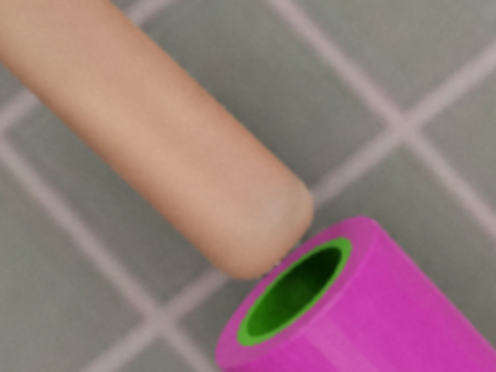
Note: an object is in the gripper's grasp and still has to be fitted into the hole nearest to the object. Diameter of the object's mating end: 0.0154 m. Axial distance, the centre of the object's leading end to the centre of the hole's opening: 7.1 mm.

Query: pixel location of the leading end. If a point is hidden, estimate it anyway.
(284, 248)
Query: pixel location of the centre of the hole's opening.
(294, 291)
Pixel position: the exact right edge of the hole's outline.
(339, 248)
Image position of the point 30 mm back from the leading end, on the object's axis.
(113, 87)
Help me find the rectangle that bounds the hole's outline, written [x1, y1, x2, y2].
[246, 246, 341, 336]
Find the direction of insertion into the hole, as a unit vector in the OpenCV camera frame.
[0.67, 0.69, 0.27]
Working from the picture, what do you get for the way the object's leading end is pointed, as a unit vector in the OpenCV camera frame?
[0.73, 0.68, 0.11]
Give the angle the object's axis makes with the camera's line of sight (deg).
83°
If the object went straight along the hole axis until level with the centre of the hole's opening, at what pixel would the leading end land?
(321, 287)
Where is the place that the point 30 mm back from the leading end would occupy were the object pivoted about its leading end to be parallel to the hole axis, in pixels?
(127, 81)
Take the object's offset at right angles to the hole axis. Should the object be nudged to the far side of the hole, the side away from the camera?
Yes
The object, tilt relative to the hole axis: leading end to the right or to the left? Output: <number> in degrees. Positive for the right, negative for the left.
+3
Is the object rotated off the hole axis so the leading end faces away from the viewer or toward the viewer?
toward
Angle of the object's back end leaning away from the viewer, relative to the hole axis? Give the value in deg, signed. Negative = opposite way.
+9
